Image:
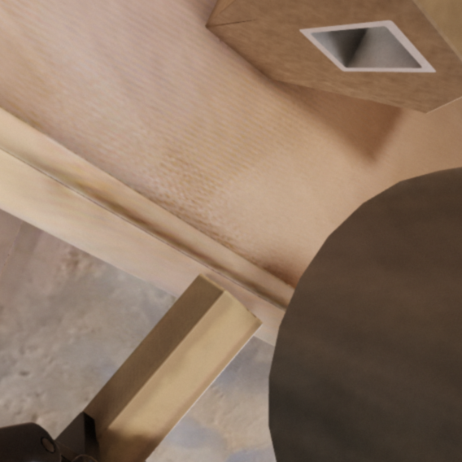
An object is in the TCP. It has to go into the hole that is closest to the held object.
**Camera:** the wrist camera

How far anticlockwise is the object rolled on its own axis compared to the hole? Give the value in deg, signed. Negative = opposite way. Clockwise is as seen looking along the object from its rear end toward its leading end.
15.7
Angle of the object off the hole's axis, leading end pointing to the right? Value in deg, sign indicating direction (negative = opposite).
11.9
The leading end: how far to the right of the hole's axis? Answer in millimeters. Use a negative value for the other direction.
0.5
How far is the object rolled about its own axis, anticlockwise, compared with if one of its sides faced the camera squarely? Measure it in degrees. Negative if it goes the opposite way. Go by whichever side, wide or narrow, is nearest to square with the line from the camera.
-21.0
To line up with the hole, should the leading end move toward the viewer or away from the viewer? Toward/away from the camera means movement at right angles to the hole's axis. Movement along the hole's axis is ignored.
Away
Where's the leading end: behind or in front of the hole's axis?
In front
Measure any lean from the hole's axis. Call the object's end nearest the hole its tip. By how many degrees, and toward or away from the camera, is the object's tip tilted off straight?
9.8 degrees, away from the camera.
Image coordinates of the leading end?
(229, 296)
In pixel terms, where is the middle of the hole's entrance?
(363, 49)
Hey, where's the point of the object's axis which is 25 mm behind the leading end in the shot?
(187, 345)
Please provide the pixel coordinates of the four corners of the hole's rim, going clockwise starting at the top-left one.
(309, 32), (385, 26), (423, 68), (345, 67)
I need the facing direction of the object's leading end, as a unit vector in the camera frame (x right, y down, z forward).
[0.65, -0.76, -0.02]
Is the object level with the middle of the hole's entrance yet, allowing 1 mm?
No
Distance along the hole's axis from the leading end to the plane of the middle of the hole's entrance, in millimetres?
100.1 mm
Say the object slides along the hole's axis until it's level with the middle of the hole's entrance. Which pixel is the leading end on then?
(366, 45)
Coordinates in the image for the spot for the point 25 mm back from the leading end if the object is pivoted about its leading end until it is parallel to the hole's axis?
(199, 351)
